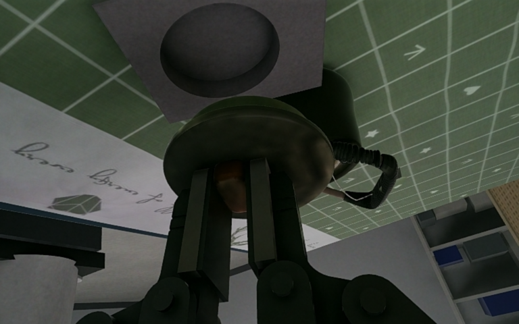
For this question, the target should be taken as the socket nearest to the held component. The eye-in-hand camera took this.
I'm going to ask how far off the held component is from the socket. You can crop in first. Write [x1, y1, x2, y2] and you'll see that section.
[50, 0, 370, 320]
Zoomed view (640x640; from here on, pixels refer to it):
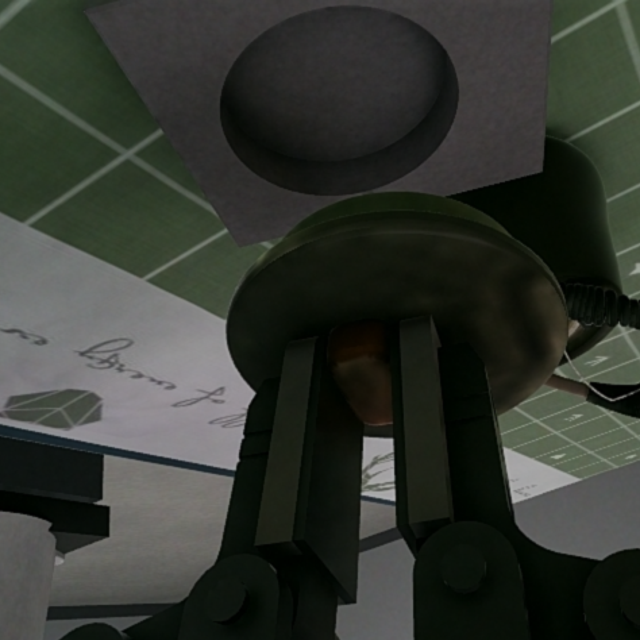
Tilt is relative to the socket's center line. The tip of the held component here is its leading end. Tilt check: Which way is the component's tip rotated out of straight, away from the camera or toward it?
The tip is rotated 12° away from the camera.
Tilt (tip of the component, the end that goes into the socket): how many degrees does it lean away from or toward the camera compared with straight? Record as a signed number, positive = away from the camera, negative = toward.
12°
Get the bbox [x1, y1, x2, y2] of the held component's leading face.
[266, 189, 527, 370]
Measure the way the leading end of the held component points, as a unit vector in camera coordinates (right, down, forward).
[-0.04, -0.76, 0.65]
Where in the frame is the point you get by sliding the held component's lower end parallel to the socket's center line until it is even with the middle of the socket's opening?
[346, 69]
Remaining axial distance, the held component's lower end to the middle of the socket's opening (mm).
63.6 mm
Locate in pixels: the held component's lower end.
[398, 294]
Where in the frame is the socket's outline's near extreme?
[318, 8]
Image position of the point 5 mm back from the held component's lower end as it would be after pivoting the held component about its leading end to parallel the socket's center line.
[403, 316]
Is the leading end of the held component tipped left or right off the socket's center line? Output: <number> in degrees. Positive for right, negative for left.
+9
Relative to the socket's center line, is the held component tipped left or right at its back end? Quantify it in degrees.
9° left
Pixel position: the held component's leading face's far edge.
[410, 370]
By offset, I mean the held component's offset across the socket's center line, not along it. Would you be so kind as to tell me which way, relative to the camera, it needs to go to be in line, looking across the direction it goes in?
Away from the camera
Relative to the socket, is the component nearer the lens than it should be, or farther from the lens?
Nearer
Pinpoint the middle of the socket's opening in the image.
[343, 115]
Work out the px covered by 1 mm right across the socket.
3.9
